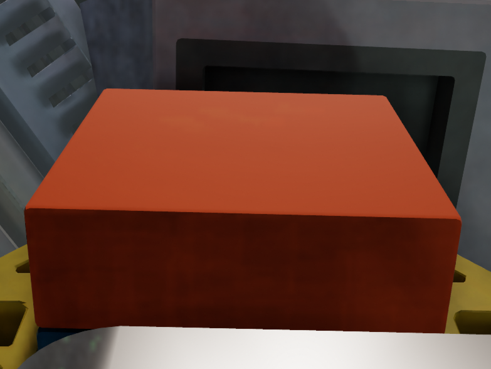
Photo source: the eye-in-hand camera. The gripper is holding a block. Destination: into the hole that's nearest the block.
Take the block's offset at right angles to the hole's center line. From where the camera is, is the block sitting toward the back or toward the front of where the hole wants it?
front
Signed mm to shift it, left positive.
-17.9 mm
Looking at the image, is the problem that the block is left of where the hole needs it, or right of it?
It's left of it.
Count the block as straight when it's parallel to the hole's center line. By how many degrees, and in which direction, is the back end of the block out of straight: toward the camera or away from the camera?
4°, toward the camera
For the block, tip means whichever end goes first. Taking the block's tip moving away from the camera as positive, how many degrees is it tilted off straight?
4°
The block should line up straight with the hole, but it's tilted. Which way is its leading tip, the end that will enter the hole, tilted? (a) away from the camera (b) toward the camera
a
